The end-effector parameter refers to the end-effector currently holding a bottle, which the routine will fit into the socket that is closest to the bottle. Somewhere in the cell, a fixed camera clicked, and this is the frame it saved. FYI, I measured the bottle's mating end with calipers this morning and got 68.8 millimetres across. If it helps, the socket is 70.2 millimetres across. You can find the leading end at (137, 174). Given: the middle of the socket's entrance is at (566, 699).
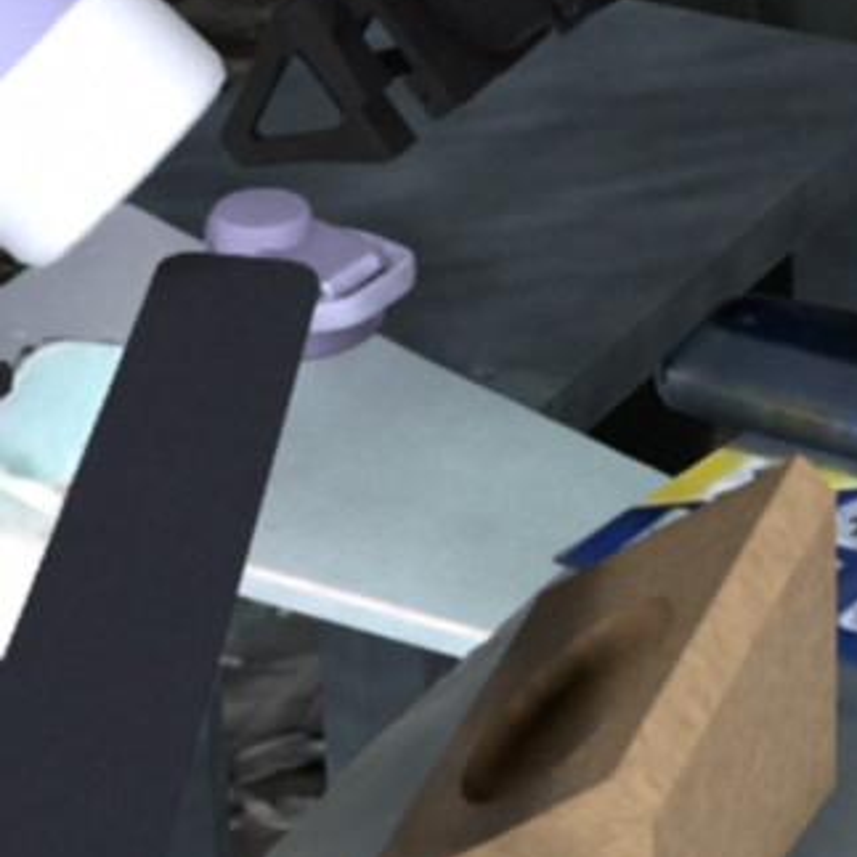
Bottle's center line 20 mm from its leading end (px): (76, 117)
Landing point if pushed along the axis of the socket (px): (595, 650)
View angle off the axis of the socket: 73 degrees
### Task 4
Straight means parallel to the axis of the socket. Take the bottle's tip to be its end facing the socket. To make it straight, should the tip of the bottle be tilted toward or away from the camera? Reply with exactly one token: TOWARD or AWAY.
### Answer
AWAY
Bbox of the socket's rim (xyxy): [460, 596, 673, 803]
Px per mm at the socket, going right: 4.1
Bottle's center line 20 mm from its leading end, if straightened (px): (79, 114)
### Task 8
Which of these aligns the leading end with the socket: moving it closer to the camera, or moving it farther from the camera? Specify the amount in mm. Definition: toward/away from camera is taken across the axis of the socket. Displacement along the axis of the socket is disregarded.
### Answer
Unclear from this view: somewhere between 18 mm closer and 8 mm closer. I'd look again from closer, or from another side.
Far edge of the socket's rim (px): (539, 669)
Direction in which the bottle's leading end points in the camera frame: [0.70, 0.68, 0.20]
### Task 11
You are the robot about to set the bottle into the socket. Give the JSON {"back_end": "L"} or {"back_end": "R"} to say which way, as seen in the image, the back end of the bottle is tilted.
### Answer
{"back_end": "L"}
